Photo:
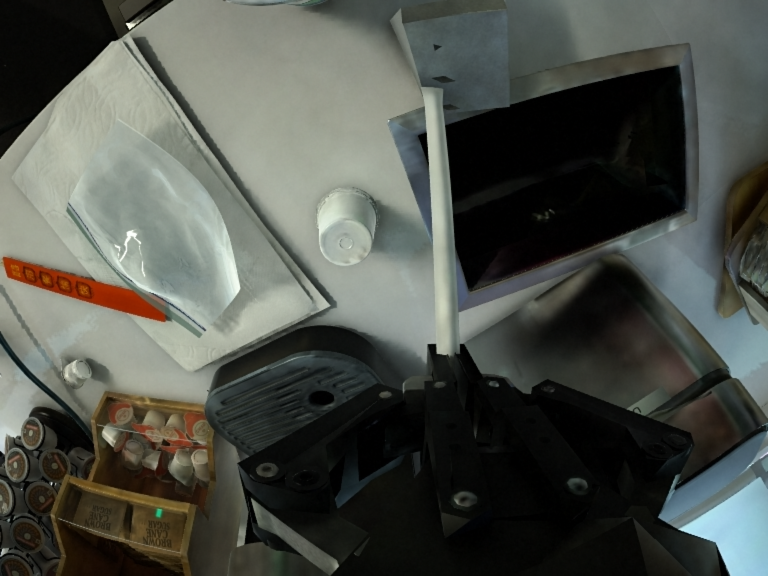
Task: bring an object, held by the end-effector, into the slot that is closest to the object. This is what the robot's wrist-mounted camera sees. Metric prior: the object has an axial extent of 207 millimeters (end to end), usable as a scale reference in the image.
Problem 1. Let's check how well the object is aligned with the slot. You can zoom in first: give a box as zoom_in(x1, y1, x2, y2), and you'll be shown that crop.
zoom_in(380, 50, 480, 150)
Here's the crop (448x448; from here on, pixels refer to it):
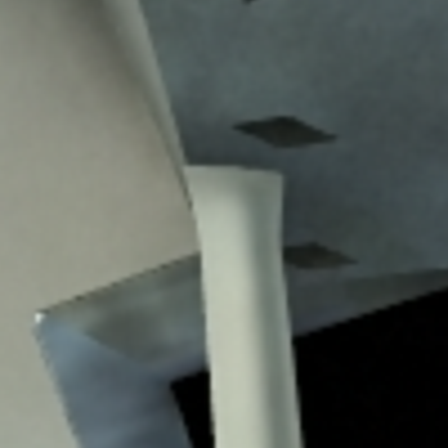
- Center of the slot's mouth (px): (285, 132)
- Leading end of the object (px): (233, 168)
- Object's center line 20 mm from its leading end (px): (245, 282)
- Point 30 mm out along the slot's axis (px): (310, 303)
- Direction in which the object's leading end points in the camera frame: [0.00, -0.96, 0.27]
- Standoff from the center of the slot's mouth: 5.8 mm
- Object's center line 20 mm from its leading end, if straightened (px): (246, 283)
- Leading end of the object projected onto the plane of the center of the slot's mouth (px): (229, 137)
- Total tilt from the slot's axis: 1°
